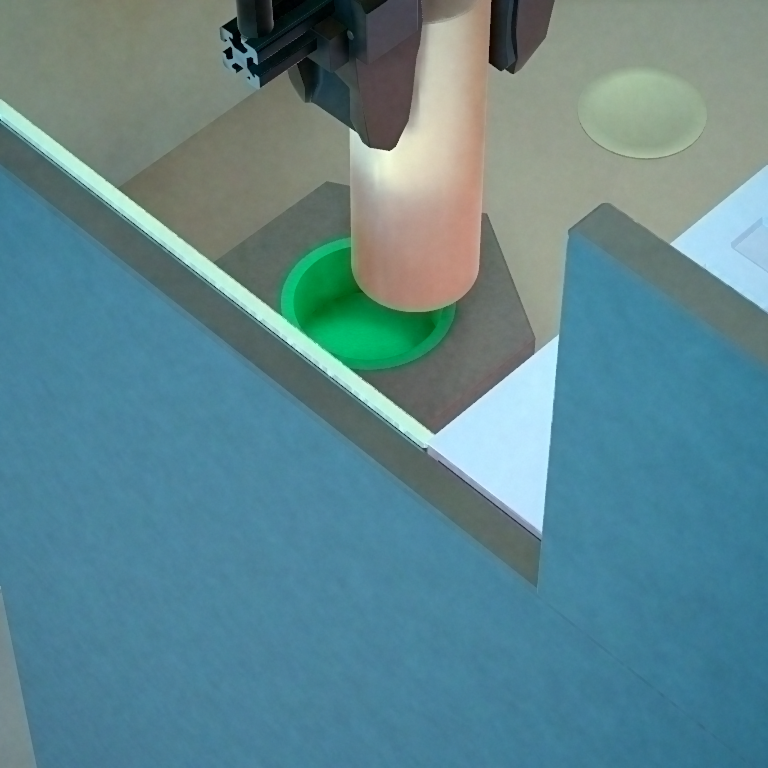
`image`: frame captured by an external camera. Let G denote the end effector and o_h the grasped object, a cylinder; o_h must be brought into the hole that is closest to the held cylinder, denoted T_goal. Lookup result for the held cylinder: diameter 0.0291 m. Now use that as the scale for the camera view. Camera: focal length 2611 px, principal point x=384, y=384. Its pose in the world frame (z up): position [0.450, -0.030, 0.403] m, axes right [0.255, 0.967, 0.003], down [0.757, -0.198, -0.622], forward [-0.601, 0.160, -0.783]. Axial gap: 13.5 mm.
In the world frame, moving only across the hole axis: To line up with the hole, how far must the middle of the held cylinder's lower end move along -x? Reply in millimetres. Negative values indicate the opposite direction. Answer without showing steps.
2.8

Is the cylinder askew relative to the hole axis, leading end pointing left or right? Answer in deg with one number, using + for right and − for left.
0

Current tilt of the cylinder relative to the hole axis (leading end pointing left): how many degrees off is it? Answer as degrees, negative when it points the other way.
0

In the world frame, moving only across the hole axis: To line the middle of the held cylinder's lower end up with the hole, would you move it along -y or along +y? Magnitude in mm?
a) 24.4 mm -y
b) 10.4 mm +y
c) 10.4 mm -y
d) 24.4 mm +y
c

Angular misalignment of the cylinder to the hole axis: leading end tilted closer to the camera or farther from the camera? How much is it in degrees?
0°

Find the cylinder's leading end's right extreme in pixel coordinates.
x=479, y=263

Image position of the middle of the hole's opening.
x=368, y=301

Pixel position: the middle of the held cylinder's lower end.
x=415, y=263

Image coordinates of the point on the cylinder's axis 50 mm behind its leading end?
x=417, y=109

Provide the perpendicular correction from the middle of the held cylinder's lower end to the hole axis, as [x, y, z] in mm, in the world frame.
[-2.8, -10.4, 0.0]

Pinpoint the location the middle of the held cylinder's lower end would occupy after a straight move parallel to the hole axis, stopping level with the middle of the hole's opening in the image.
x=414, y=301

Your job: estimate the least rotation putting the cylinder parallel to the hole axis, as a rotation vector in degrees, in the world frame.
[0, 0, 0]

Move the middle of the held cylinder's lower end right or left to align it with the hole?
Left

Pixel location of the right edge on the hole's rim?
x=443, y=301

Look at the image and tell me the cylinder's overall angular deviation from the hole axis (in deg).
0°

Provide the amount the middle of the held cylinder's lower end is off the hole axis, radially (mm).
10.7 mm
